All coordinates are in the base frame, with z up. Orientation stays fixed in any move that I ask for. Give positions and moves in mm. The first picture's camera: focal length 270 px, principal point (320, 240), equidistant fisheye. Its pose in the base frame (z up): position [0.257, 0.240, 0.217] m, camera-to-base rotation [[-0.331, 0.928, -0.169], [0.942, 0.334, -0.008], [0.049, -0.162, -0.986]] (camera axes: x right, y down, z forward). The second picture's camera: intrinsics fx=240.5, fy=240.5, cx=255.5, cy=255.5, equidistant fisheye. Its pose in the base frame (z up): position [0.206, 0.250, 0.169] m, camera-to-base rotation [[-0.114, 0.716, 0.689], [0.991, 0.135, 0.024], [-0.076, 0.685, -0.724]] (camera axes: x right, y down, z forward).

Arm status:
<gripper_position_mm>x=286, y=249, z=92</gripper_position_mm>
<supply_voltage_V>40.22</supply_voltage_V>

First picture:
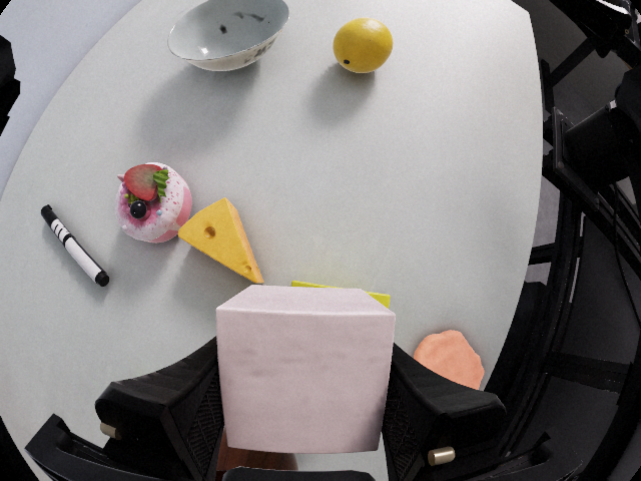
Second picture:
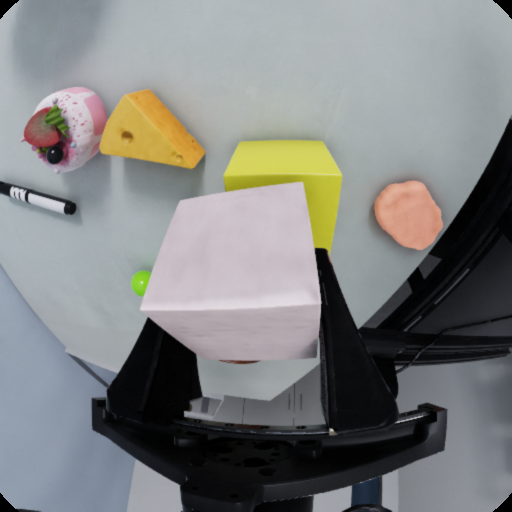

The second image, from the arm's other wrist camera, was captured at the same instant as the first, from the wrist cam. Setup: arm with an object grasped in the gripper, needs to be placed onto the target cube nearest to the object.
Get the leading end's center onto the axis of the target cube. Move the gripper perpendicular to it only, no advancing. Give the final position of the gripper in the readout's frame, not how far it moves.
x=281, y=266, z=92
